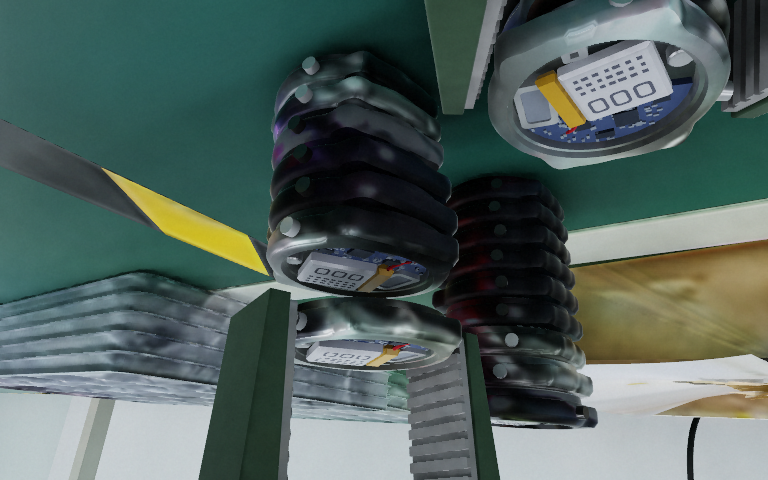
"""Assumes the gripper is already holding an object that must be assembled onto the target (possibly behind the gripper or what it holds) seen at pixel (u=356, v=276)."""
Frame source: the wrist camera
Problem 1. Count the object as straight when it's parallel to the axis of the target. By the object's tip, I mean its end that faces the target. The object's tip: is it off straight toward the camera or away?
Away, by 2.5°.

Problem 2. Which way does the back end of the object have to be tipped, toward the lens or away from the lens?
Away from the lens

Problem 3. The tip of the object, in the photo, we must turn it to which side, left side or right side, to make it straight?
right

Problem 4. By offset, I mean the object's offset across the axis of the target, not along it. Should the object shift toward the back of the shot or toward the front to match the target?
Toward the front

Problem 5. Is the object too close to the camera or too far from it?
Too far

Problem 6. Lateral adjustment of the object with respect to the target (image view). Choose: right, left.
Left

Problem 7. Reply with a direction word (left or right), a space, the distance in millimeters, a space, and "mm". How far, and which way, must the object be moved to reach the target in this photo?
left 3.6 mm

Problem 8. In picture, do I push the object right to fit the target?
No
